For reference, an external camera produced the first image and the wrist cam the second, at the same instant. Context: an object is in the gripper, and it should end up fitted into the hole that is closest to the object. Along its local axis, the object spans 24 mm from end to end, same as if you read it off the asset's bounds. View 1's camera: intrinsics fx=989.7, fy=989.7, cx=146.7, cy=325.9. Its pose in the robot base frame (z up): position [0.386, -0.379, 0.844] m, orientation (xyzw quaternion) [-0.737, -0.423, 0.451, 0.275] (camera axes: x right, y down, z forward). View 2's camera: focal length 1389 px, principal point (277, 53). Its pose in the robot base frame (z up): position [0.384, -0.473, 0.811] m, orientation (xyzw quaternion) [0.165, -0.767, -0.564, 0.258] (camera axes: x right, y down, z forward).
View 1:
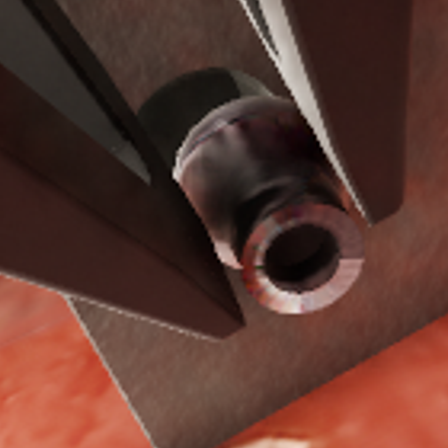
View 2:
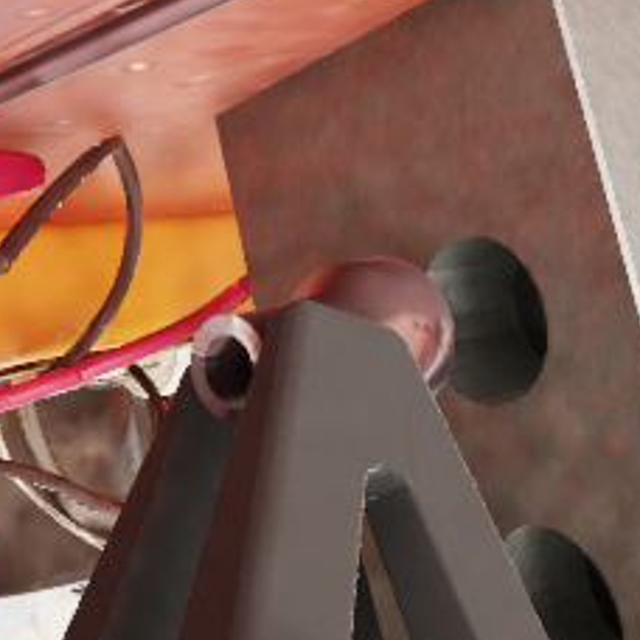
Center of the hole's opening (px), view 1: (206, 151)
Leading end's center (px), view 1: (251, 168)
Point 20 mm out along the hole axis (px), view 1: (268, 197)
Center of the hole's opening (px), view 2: (480, 321)
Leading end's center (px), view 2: (400, 331)
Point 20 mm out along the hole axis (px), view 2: (331, 352)
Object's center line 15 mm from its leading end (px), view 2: (301, 352)
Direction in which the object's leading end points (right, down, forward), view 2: [0.69, 0.01, 0.72]
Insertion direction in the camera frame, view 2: [0.81, -0.04, 0.58]
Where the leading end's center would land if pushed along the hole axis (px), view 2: (468, 317)
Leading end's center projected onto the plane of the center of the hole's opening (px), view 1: (222, 148)
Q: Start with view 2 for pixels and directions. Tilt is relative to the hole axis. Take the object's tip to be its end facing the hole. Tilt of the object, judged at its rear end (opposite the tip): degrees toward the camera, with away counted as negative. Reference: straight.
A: 11°
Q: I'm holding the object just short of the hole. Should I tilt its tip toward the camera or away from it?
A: Toward the camera.
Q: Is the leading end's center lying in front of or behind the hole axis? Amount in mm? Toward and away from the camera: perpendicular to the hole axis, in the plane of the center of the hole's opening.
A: 1.8 mm behind
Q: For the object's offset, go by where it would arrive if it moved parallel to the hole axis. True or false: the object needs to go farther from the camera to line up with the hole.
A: False
